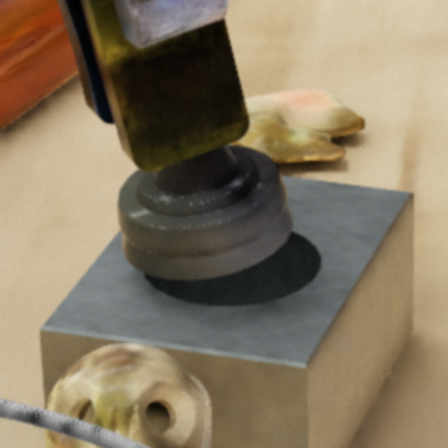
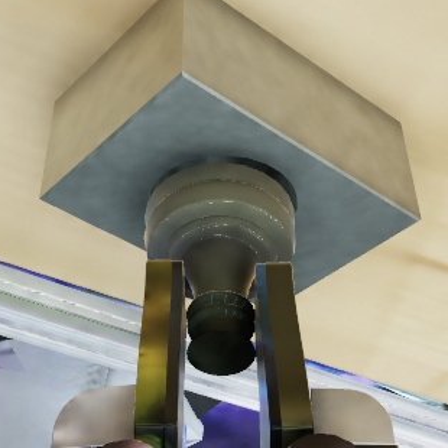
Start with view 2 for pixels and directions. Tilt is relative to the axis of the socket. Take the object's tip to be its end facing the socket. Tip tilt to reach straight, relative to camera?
9° toward the camera.
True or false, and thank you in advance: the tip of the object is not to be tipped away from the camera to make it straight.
True
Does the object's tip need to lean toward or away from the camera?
It needs to lean toward the camera.
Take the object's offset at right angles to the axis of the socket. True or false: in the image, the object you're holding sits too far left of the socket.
True
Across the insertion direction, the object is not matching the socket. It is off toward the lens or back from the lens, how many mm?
Toward the lens, 5 mm.
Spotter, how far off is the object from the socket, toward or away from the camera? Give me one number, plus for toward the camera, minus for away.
+5 mm
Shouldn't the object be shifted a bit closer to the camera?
No
